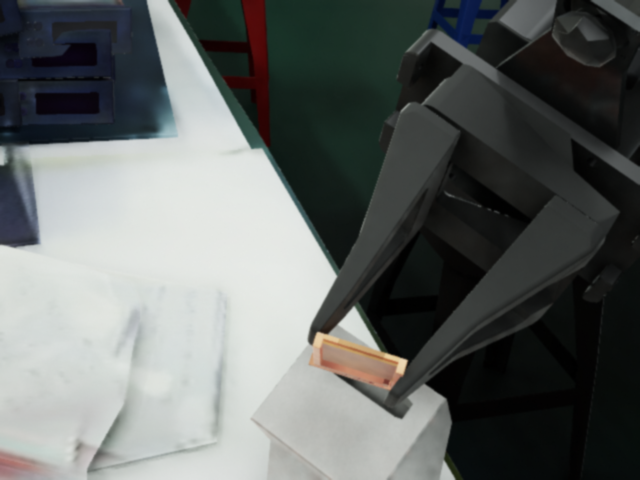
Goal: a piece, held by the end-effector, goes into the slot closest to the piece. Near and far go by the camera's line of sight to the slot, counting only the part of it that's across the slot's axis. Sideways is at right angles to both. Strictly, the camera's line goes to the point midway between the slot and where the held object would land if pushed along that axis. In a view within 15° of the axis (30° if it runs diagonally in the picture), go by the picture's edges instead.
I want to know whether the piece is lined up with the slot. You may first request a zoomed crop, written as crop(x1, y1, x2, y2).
crop(260, 310, 420, 470)
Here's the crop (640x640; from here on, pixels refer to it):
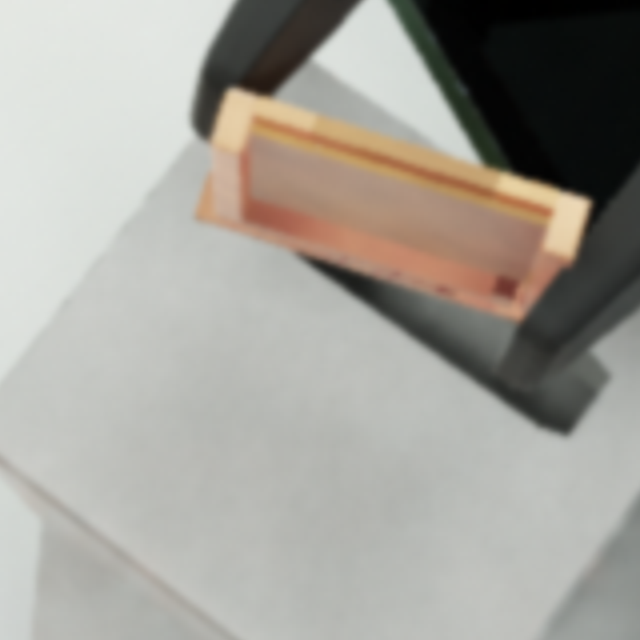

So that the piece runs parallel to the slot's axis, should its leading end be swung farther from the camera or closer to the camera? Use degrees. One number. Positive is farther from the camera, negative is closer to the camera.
-11

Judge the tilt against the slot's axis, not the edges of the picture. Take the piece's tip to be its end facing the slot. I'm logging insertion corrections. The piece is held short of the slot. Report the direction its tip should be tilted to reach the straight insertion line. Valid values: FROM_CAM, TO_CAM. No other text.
TO_CAM

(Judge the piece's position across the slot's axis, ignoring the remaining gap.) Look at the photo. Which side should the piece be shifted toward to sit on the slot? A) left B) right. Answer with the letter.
B

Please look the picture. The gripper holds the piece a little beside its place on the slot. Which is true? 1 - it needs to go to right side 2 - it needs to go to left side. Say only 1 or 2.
1

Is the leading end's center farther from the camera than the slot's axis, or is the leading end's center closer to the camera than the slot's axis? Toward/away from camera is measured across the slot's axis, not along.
Closer

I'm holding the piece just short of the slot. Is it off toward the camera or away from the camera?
It's off toward the camera.

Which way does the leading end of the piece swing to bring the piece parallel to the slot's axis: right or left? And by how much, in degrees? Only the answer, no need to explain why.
6 degrees right

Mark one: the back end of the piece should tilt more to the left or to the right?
left

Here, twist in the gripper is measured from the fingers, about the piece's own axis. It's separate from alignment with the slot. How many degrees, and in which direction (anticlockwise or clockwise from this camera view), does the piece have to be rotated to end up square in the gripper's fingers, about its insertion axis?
21°, clockwise

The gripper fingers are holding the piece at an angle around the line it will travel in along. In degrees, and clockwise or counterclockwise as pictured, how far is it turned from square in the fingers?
21 degrees, counterclockwise

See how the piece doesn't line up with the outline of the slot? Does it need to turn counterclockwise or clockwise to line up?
clockwise

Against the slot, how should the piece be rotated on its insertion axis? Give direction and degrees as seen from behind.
Clockwise 20°
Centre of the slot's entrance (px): (427, 290)
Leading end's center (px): (385, 255)
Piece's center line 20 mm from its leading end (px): (393, 211)
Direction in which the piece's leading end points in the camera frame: [0.00, 0.31, 0.95]
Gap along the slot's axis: 16.4 mm
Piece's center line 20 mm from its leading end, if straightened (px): (347, 179)
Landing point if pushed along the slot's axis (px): (412, 311)
